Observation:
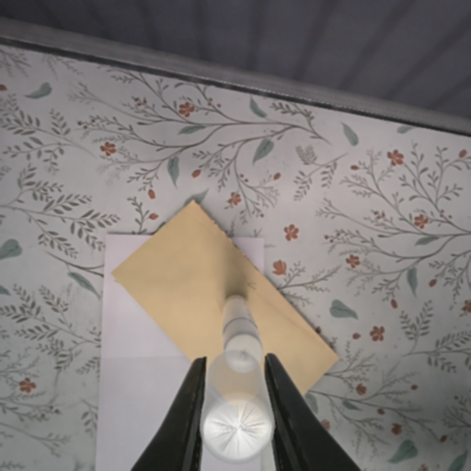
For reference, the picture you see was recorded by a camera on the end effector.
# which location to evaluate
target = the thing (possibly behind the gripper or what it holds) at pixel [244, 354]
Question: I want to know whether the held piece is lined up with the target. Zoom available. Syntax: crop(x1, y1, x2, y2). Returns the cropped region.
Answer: crop(150, 280, 330, 460)
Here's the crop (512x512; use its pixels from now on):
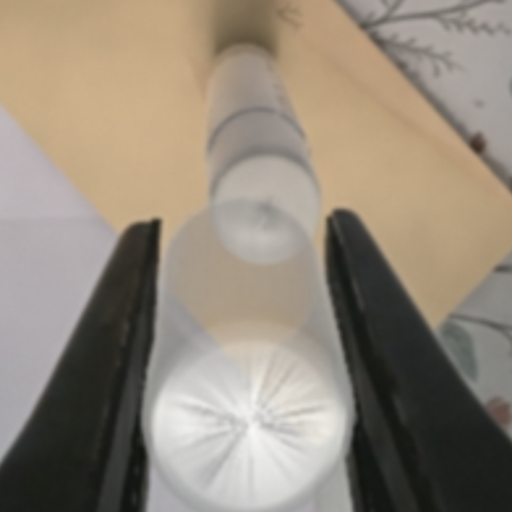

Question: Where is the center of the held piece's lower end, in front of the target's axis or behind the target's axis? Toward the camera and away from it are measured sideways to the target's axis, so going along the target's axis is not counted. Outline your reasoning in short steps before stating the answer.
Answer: Leading end at x=241, y=277, target at x=267, y=212
Gap along the axis ≈ 23.8 mm
Pushed straight on, it lands at x=235, y=202
Its miss has a component of 14.6 px toward the viewer
Scale that way ≈ 5.15 px/mm
Offset = 14.6 / 5.15 = 2.8 mm
Final answer: in front

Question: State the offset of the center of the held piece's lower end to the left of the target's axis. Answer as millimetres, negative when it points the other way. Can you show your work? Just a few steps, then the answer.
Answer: Leading end at x=241, y=277, target at x=267, y=212
Gap along the axis ≈ 23.8 mm
Pushed straight on, it lands at x=235, y=202
Its miss has a component of 29.9 px to the left
Scale that way ≈ 5.05 px/mm
Offset = 29.9 / 5.05 = 5.9 mm
Final answer: +5.9

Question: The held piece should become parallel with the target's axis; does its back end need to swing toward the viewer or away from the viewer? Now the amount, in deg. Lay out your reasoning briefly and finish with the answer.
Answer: If it were straight, the held piece would be seen about 31° from end-on
It's seen about 34° from end-on
Its back end leans 34 - 31 = 3° away from the viewer, so its leading end points toward the viewer
Final answer: 3° toward
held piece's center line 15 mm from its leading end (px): x=245, y=353
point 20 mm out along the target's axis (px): x=277, y=274
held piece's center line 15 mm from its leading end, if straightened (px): x=246, y=346
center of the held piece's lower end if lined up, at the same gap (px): x=280, y=289
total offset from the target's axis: 6.6 mm
